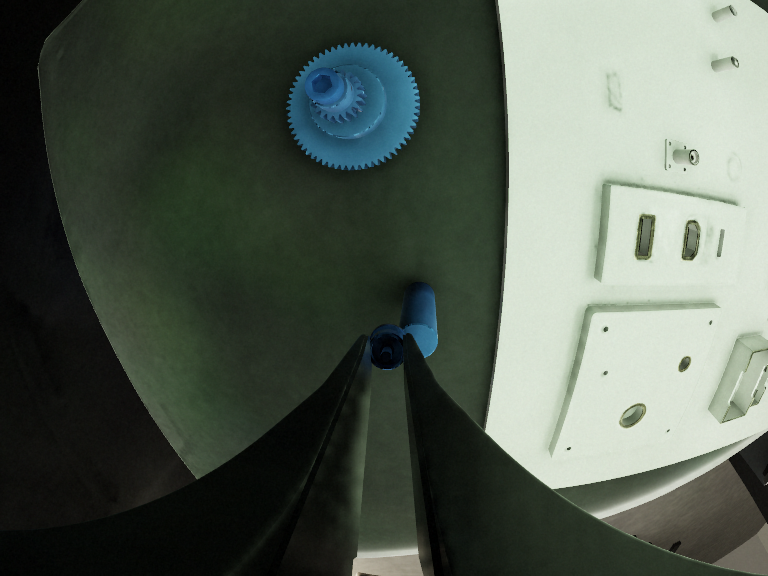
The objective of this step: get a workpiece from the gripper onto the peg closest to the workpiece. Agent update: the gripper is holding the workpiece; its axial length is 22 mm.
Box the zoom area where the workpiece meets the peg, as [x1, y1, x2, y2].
[290, 250, 460, 420]
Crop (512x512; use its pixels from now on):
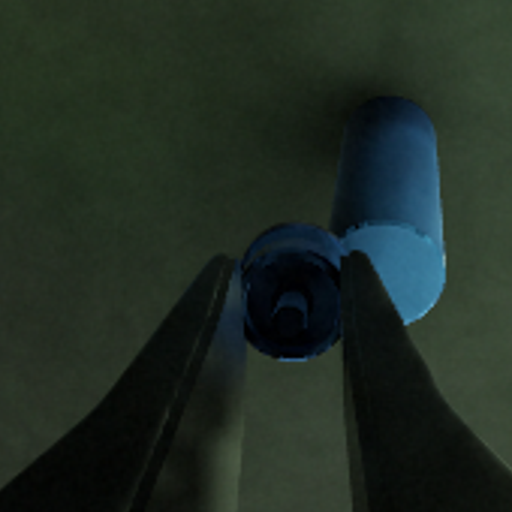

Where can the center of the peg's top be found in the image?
(383, 276)

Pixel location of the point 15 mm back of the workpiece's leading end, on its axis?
(291, 306)

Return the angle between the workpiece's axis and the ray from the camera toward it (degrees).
13

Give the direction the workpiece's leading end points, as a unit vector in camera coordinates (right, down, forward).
[0.05, -0.07, 1.00]

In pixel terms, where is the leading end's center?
(296, 276)

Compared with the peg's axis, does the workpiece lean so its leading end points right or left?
Left

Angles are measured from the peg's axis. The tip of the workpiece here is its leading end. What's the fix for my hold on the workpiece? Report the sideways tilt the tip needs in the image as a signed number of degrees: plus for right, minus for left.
2°

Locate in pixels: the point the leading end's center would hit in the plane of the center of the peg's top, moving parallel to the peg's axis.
(299, 264)

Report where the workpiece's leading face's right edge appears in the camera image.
(353, 282)

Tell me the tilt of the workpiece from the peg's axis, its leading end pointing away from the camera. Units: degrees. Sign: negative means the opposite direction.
16

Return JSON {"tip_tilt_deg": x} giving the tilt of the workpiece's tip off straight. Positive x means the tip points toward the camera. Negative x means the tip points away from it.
{"tip_tilt_deg": -16}
